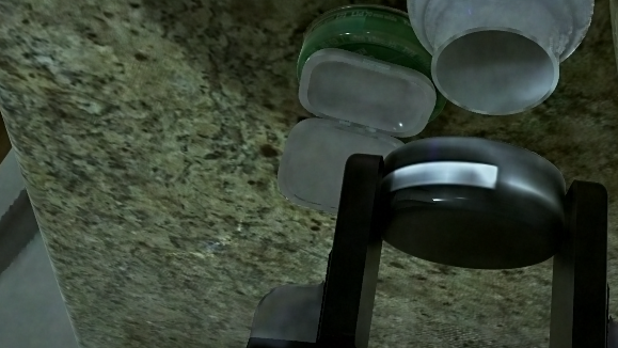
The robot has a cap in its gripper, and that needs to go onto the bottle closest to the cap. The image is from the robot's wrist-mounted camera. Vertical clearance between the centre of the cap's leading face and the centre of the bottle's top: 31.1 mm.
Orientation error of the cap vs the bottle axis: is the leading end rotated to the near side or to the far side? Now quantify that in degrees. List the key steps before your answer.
If it were straight, the cap would be seen about 56° from end-on
It's seen about 65° from end-on
Its tail end leans 65 - 56 = 9° to the far side, so its leading end points to the near side
Answer: near side, 9 deg
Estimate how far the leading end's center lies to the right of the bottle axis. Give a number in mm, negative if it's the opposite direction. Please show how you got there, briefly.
Leading end at (472, 179), bottle at (494, 74)
Gap along the axis ≈ 31.1 mm
Pushed straight on, it lands at (481, 75)
Its miss has a component of 12.3 px left
Scale that way ≈ 4.05 px/mm
Offset = 12.3 / 4.05 = 3.0 mm
Answer: -3.0
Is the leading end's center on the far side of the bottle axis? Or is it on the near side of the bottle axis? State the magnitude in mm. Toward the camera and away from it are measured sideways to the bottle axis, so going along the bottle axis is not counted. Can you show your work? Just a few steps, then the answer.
Leading end at (472, 179), bottle at (494, 74)
Gap along the axis ≈ 31.1 mm
Pushed straight on, it lands at (481, 75)
Its miss has a component of 1.6 px to the far side
Scale that way ≈ 2.79 px/mm
Offset = 1.6 / 2.79 = 0.6 mm
Answer: far side, 0.6 mm
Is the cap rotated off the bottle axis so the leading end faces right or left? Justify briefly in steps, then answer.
Leading end at (472, 179)
10 mm back along its center line: (468, 222)
If it were straight, that would be at (469, 219)
The difference has a component of 1.4 px left
At about 4.75 px/mm, that's 1.4 / 4.75 = 0.3 mm
Its tail end leans asin(0.3 / 10) = 2° that way, so its leading end points right
Answer: right
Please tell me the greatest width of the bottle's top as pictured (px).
129 px
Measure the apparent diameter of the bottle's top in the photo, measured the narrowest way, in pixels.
89 px
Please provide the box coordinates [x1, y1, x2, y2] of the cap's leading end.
[382, 134, 565, 214]
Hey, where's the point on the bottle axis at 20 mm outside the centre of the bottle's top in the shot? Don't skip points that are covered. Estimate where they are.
(489, 138)
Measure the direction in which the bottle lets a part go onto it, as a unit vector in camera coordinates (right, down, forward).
[0.09, -0.81, 0.59]
